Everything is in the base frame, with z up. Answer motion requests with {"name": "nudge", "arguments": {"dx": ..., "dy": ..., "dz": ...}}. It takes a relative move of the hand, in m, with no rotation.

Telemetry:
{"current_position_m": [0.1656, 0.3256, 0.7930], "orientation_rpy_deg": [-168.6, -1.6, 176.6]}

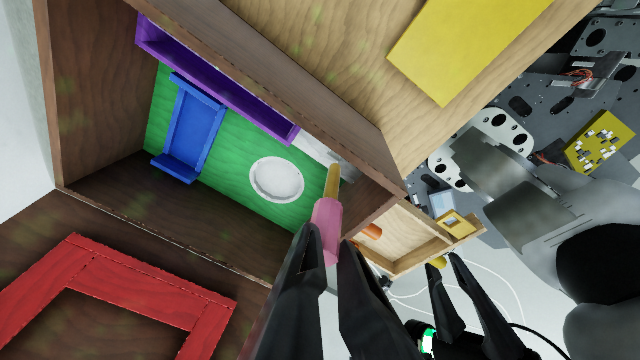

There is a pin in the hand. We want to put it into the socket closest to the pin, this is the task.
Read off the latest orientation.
[-168.6, -1.6, 176.6]
